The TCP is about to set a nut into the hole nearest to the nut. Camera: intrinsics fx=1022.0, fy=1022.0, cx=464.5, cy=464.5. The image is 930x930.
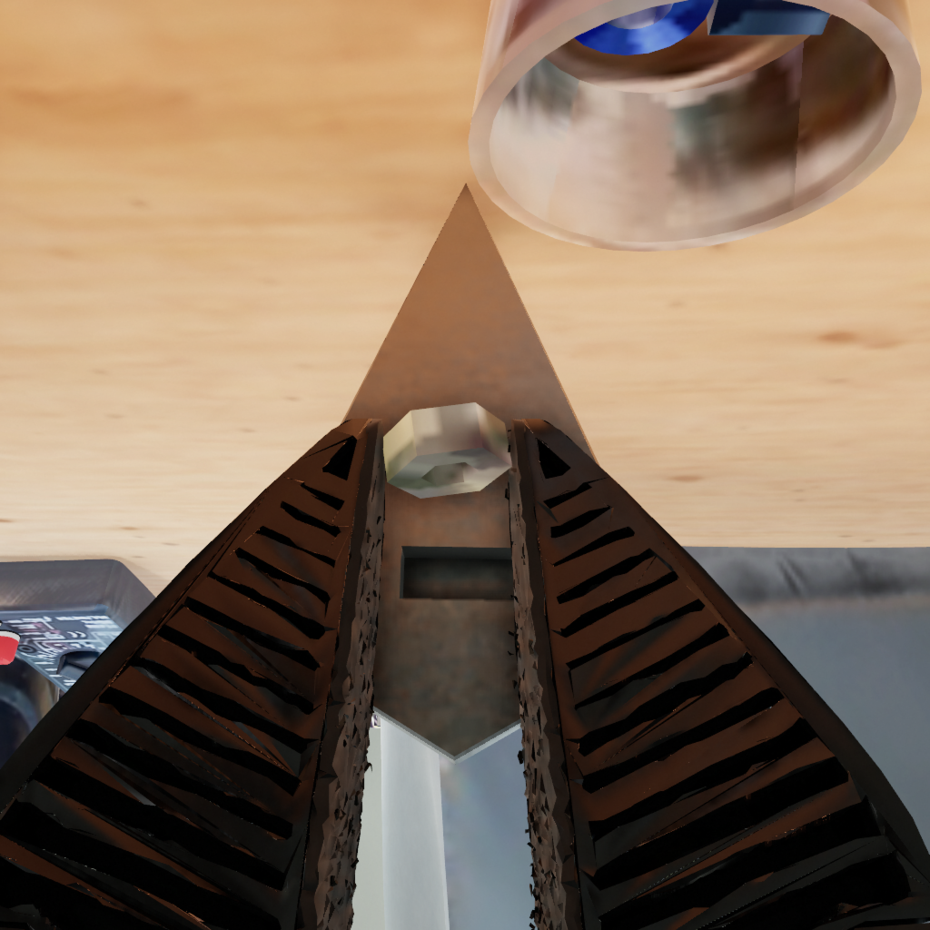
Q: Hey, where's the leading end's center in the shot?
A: (447, 473)
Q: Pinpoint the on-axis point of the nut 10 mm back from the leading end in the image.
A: (446, 434)
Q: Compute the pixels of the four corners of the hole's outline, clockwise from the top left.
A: (401, 546), (515, 547), (515, 600), (399, 598)
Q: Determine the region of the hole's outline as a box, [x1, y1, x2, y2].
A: [399, 546, 515, 600]
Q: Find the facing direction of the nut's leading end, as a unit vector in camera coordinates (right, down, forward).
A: [-0.01, 0.40, 0.92]
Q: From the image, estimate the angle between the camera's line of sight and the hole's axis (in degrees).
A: 12.0°
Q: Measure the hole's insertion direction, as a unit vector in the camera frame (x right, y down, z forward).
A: [0.00, 0.31, 0.95]
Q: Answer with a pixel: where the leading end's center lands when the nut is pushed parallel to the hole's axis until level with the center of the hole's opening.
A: (450, 527)
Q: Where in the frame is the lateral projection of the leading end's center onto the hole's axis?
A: (455, 527)
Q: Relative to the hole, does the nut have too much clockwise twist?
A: No.
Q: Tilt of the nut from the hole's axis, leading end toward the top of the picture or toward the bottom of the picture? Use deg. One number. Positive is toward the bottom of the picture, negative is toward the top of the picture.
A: 5.6
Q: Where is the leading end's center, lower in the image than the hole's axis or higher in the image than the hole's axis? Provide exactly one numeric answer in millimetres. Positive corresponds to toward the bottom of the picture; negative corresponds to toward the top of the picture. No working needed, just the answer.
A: -6
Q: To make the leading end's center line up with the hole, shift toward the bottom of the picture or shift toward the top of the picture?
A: down
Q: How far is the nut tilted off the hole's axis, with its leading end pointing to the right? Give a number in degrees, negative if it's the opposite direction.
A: -0.8
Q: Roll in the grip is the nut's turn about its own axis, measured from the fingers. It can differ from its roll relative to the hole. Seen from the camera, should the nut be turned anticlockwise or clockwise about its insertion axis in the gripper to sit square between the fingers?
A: Clockwise
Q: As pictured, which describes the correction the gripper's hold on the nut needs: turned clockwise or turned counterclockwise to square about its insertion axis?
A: It needs to be turned clockwise.
